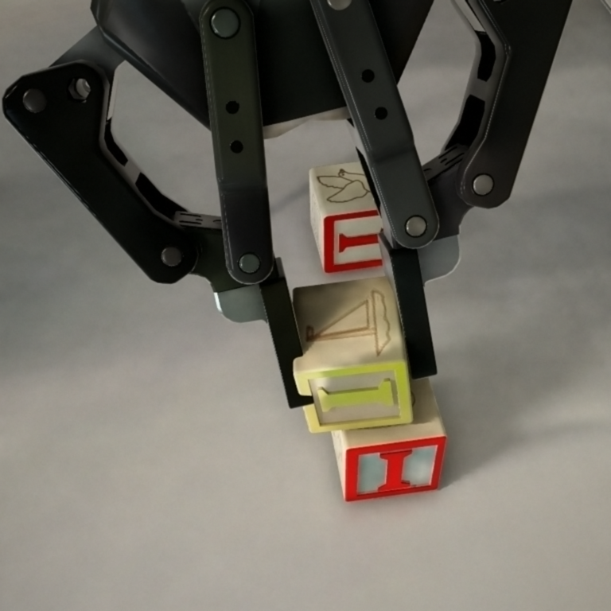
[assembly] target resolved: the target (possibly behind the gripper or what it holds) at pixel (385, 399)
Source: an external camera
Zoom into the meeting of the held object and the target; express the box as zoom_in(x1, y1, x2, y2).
zoom_in(220, 230, 510, 520)
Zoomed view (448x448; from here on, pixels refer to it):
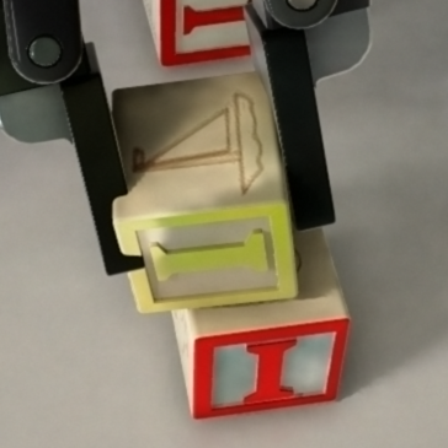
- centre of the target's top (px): (256, 262)
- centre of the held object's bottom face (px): (212, 239)
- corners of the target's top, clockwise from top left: (166, 209), (313, 191), (352, 318), (193, 339)
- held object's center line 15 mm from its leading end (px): (203, 191)
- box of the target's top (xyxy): [166, 191, 352, 339]
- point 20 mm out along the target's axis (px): (261, 195)
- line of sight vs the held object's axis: 36.2°
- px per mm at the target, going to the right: 5.3
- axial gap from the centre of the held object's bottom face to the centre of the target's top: 0.002 m
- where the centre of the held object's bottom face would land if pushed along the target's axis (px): (212, 246)
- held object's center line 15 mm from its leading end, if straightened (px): (214, 189)
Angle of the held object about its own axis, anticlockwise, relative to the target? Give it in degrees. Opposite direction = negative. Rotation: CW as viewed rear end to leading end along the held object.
-6.9
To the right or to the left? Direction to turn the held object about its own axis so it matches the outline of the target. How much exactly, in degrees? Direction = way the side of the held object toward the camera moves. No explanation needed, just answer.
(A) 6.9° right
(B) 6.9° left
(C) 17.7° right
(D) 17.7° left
A
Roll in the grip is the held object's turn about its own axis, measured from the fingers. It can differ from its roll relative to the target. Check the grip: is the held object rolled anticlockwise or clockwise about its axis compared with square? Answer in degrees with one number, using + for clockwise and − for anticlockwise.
8.2
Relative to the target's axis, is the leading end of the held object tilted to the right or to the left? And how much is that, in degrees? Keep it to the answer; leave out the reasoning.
7.3° right
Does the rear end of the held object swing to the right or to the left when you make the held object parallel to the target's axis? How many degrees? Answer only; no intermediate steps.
7.3° right
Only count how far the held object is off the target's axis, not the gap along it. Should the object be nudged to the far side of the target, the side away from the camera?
No
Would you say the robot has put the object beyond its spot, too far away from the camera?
Yes
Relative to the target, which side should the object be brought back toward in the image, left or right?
Right
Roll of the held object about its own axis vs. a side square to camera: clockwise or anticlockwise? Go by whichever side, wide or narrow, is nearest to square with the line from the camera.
clockwise
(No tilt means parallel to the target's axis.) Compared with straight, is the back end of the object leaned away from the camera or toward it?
Toward the camera
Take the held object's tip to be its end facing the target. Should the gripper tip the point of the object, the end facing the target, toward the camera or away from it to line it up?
Toward the camera
